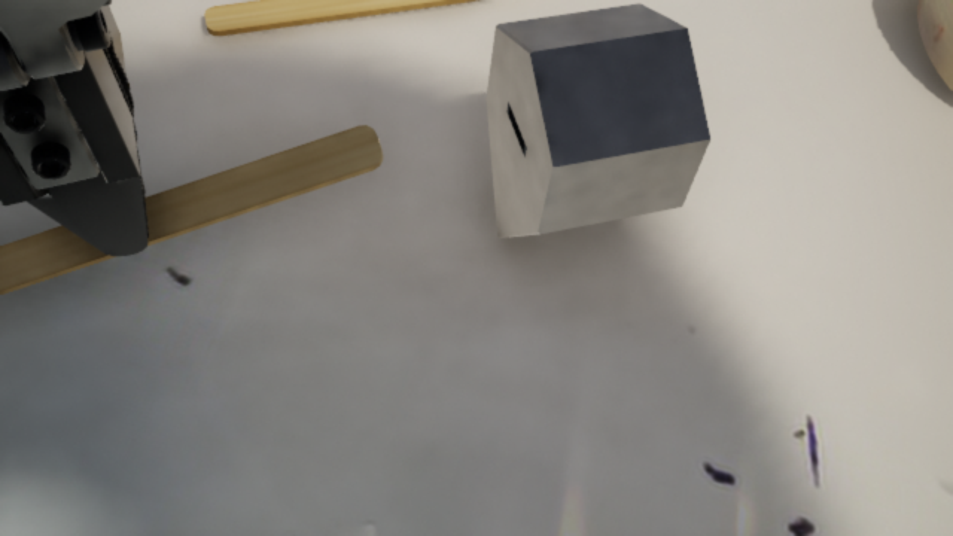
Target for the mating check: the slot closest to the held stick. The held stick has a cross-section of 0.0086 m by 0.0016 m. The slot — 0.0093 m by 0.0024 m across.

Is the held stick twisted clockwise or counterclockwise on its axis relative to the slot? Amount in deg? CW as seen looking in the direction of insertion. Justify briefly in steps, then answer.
Across its leading end, its midline runs from (373, 124) to (385, 162)
Matched to the slot, that would run from (374, 127) to (384, 160)
So it's rolled about 14° clockwise
Answer: Clockwise, 14°

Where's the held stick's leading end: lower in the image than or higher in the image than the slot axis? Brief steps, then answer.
Leading end at (379, 143), slot at (516, 129)
Gap along the axis ≈ 25.1 mm
Pushed straight in, it lands at (509, 121)
Its miss has a component of 8.8 px up in the image
Scale that way ≈ 5.39 px/mm
Offset = 8.8 / 5.39 = 1.6 mm
Answer: Higher

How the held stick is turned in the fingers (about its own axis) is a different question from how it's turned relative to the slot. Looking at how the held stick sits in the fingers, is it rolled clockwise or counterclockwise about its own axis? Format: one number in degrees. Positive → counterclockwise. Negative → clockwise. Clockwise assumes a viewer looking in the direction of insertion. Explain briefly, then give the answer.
Across its leading end, its midline runs from (373, 124) to (385, 162)
Square in the fingers, that would run from (374, 127) to (384, 159)
So it's rolled about 15° clockwise
Answer: -15

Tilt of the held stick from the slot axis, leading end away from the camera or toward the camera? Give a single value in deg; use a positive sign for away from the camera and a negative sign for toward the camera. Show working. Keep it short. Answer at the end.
If it were straight, the held stick would be seen about 81° from end-on
It's seen about 93° from end-on
Its tail end leans 93 - 81 = 12° away from the camera, so its leading end points toward the camera
Answer: -12

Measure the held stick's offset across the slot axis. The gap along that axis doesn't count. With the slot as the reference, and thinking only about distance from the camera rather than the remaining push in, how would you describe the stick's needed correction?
Closer to the camera

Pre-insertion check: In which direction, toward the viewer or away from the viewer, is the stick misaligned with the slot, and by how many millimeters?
Away from the viewer, 3.7 mm

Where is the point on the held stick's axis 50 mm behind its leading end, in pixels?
(121, 230)

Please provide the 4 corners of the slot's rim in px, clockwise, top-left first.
(509, 106), (524, 144), (523, 152), (508, 115)

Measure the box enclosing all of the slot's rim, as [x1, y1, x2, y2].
[508, 106, 524, 152]

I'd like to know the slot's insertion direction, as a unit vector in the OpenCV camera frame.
[0.96, -0.19, 0.22]

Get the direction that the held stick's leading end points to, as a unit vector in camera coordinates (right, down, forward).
[0.95, -0.32, 0.01]

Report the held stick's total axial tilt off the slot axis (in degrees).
14°
